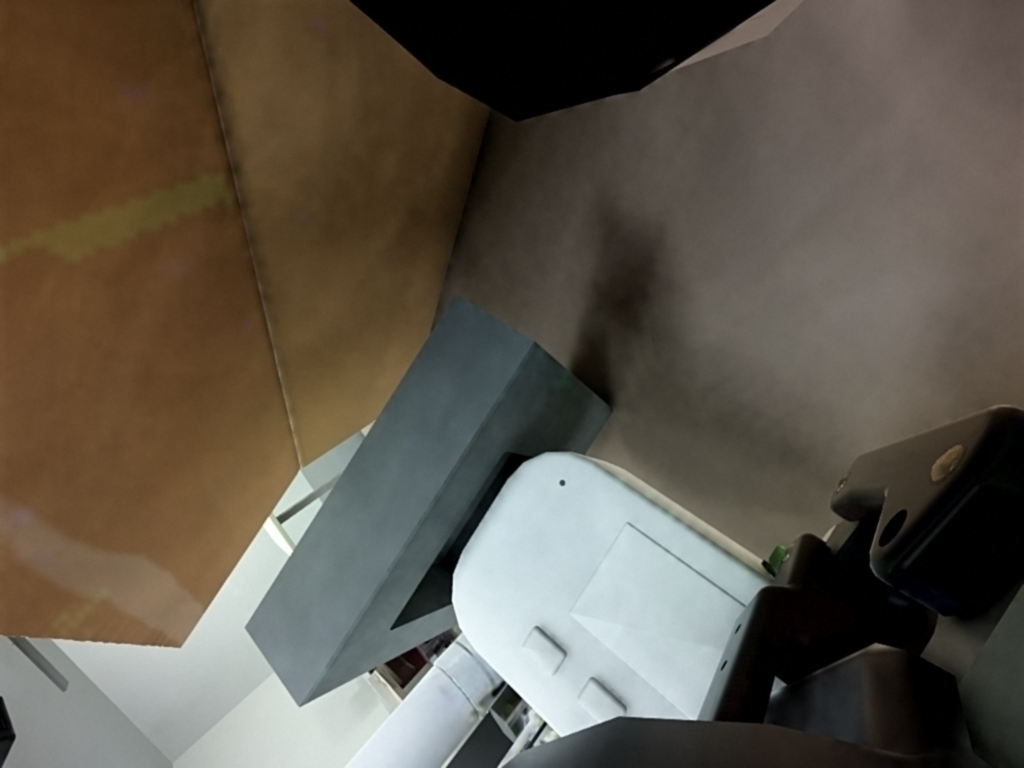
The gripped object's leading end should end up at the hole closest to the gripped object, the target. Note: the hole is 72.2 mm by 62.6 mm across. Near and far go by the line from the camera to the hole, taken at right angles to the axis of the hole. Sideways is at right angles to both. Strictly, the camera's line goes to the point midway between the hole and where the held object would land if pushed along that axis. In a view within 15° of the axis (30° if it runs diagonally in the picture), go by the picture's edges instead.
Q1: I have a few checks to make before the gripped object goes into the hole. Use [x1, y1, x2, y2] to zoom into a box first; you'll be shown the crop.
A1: [290, 240, 790, 740]
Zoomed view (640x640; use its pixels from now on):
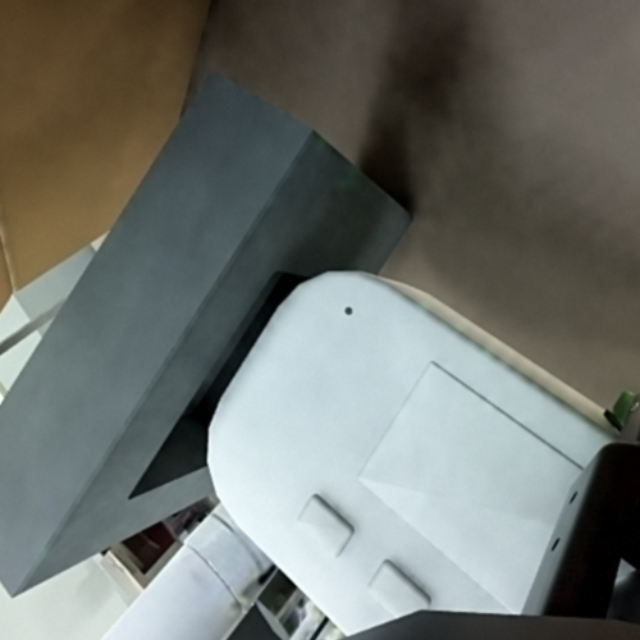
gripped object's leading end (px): [290, 347]
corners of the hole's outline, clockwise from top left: [274, 270], [345, 284], [234, 454], [125, 501]
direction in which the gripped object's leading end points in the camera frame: [-0.76, -0.49, 0.43]
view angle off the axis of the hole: 72.6°
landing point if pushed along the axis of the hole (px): [277, 337]
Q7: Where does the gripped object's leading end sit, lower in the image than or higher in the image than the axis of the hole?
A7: higher
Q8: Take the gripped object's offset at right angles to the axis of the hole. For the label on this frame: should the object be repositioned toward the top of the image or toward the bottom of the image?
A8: Bottom
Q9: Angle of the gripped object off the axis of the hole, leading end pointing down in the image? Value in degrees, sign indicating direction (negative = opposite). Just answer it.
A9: 0.8
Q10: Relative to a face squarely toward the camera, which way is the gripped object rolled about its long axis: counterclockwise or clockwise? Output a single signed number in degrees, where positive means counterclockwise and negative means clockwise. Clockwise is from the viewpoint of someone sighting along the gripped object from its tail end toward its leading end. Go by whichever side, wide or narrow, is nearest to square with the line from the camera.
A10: 14.9
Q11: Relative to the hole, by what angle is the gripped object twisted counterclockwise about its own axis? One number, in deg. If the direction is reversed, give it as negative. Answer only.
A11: 0.1
